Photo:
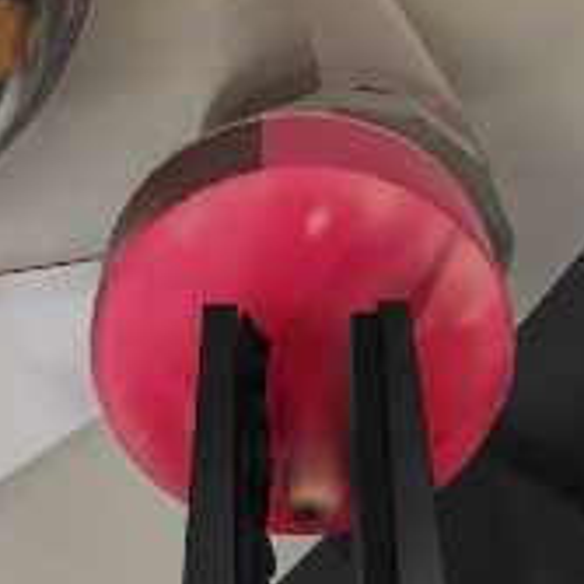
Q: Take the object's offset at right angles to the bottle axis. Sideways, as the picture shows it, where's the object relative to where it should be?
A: Too far left
